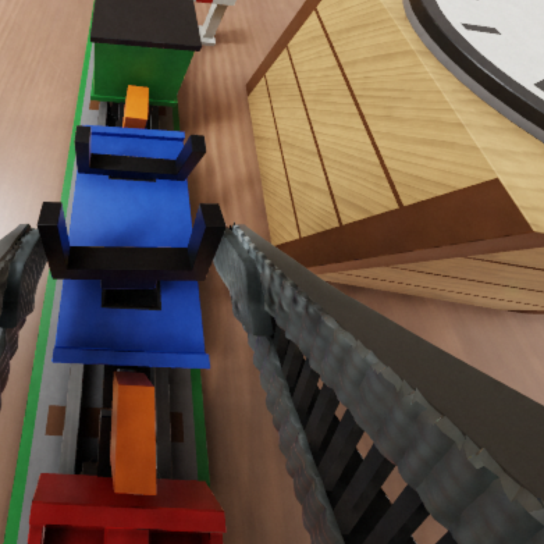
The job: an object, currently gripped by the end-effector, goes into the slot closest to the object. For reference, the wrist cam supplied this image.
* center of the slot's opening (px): (131, 291)
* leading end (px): (127, 279)
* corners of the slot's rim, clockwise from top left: (105, 275), (157, 278), (158, 307), (103, 304)
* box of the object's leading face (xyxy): [101, 269, 153, 290]
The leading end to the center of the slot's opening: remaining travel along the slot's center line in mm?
Hard to tell when looking along the axis: roughly 0 to 12 mm. A look from the side would settle it.
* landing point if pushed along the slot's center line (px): (125, 281)
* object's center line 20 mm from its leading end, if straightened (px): (134, 275)
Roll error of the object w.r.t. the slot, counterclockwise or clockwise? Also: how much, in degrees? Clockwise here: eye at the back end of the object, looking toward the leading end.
1° counterclockwise
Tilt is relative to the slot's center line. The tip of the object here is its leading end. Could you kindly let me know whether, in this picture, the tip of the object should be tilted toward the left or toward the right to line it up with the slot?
The tip should be tilted toward the left.
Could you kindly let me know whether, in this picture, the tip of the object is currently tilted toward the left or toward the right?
The tip is tilted toward the right.
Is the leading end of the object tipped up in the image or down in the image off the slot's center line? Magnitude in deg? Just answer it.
20° down
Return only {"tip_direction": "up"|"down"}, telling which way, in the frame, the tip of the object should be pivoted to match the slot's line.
{"tip_direction": "up"}
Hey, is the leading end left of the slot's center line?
yes
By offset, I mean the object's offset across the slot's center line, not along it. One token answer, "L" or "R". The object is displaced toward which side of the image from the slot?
L
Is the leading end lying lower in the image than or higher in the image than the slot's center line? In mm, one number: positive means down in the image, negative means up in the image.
-3.3
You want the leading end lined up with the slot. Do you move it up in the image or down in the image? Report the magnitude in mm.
3.3 mm down
